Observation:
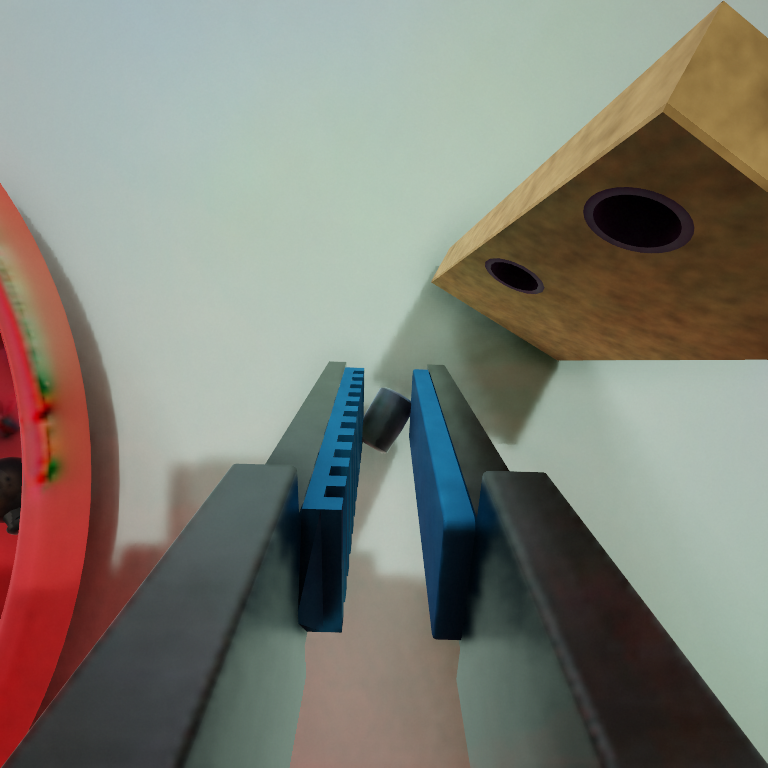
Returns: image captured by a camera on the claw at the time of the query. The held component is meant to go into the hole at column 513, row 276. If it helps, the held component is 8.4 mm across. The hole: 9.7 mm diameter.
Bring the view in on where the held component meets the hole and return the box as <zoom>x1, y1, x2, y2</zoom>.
<zoom>250, 180, 580, 510</zoom>
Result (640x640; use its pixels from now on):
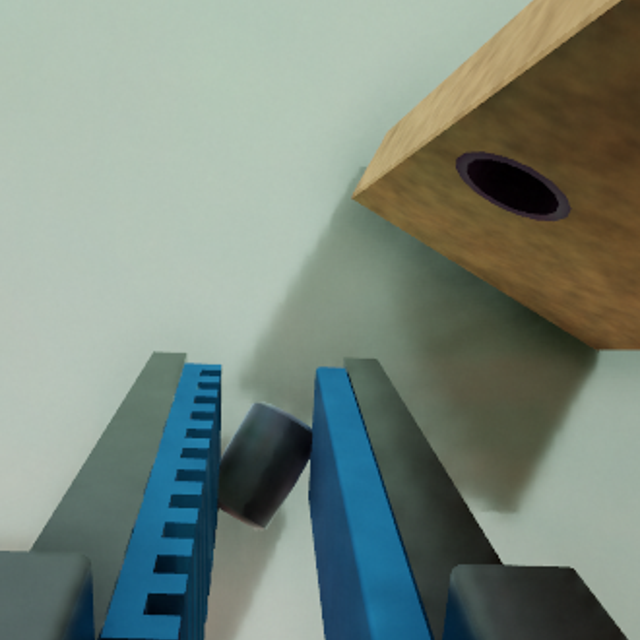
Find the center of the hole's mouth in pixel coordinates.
[511, 187]
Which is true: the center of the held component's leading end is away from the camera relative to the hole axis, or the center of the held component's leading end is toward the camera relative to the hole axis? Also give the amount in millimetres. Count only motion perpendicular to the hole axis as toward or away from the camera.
away, 9 mm
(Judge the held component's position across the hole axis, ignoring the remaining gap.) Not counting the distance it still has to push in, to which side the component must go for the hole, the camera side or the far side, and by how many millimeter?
To the camera side, 9 mm.
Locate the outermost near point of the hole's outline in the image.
[524, 170]
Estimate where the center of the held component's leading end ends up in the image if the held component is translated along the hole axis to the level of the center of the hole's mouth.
[422, 178]
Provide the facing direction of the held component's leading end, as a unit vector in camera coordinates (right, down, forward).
[0.50, -0.85, 0.14]
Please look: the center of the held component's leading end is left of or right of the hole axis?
left
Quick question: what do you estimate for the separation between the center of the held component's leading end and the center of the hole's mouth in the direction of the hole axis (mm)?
31 mm
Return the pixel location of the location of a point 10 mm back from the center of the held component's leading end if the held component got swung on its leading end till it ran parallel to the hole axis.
[244, 497]
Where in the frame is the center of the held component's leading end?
[288, 417]
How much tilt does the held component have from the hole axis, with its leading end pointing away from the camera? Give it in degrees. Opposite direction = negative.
7
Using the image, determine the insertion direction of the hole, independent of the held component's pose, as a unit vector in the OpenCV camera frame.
[0.49, -0.87, 0.02]
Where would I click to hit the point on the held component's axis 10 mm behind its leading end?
[242, 496]
